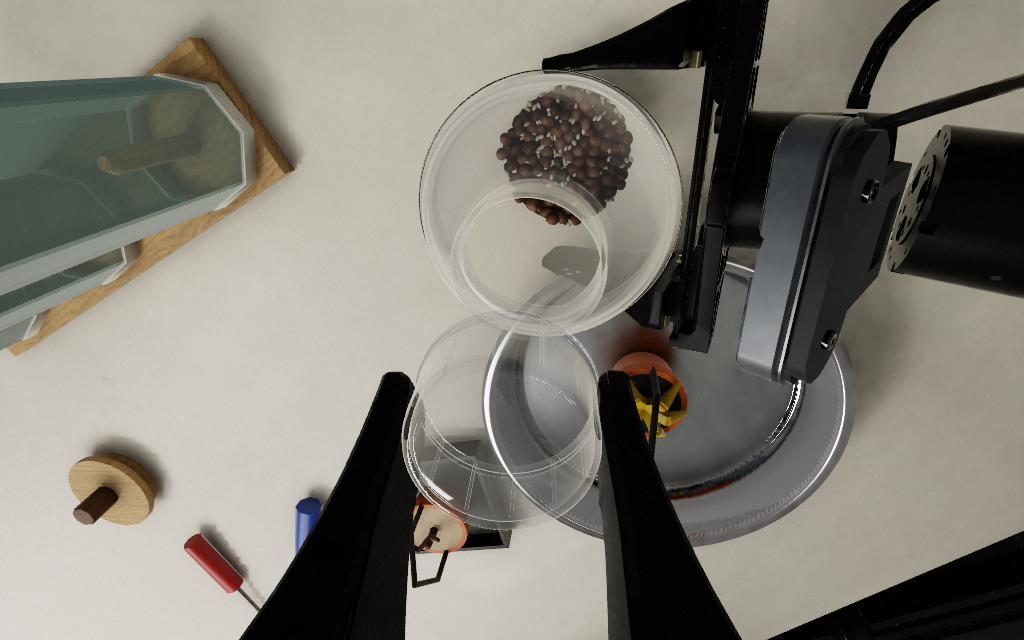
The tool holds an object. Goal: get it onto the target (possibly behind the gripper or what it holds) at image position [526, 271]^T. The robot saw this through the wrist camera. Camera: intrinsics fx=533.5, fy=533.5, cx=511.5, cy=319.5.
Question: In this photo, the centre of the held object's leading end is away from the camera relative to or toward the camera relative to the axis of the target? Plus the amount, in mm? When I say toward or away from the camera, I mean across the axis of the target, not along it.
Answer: away, 27.6 mm

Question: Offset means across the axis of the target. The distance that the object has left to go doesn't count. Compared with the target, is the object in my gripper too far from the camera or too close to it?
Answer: It's too far from the camera.

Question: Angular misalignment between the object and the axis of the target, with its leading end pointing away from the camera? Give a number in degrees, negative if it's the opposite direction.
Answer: 6.1

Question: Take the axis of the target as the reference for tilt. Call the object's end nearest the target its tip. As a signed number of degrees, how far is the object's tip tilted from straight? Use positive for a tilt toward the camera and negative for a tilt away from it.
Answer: -6.1°
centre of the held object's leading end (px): (507, 395)
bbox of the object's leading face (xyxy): [416, 308, 600, 471]
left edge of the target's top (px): (450, 249)
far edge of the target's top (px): (507, 338)
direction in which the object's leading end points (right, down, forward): [0.06, -0.37, 0.93]
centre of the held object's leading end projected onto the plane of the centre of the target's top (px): (516, 363)
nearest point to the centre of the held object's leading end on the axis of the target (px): (518, 296)
